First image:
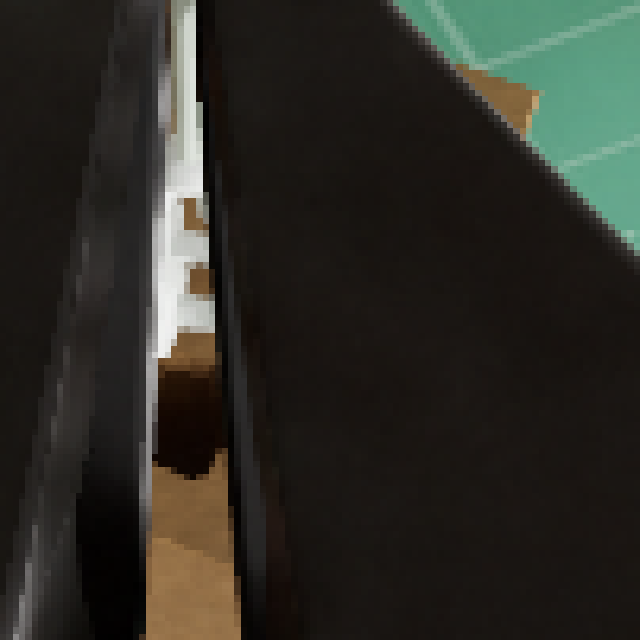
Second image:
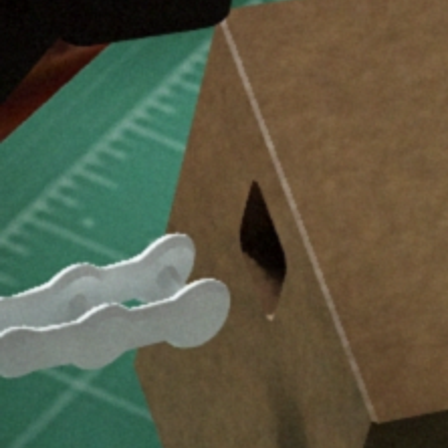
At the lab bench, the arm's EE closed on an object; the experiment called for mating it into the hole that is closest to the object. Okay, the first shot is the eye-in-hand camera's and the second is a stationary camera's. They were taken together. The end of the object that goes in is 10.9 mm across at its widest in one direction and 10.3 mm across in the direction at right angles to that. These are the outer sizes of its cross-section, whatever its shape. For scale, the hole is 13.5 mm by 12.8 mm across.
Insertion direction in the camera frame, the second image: [0.91, -0.17, 0.37]
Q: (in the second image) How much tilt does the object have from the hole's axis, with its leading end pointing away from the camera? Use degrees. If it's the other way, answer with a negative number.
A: 14
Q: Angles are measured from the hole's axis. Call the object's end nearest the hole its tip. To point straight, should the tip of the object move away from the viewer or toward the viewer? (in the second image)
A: toward
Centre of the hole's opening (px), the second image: (262, 251)
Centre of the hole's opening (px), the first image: (169, 406)
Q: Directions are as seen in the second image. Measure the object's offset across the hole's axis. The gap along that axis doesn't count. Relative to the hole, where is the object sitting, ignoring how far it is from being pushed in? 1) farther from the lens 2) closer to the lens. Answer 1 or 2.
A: 1
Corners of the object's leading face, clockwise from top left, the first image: (165, 291), (268, 306), (253, 378), (147, 362)
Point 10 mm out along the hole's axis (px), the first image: (184, 353)
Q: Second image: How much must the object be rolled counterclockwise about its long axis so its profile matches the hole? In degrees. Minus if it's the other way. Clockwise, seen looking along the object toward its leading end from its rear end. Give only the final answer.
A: -11
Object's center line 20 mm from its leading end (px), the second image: (60, 319)
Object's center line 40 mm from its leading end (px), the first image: (178, 108)
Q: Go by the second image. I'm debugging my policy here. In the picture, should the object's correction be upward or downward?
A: Upward
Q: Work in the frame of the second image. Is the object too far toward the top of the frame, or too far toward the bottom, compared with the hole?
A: Too far toward the bottom
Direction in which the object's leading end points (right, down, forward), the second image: [0.79, -0.19, 0.58]
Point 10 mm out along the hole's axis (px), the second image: (179, 266)
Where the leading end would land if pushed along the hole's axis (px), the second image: (252, 277)
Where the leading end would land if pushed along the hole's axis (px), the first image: (200, 361)
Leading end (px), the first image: (208, 334)
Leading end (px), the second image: (209, 285)
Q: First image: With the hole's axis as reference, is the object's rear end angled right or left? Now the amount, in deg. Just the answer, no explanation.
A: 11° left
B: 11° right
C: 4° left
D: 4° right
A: A
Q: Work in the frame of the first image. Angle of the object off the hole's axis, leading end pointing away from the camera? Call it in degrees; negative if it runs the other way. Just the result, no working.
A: 10
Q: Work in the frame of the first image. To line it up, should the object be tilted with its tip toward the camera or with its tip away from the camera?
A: Tilt it 10° with its tip toward the camera.
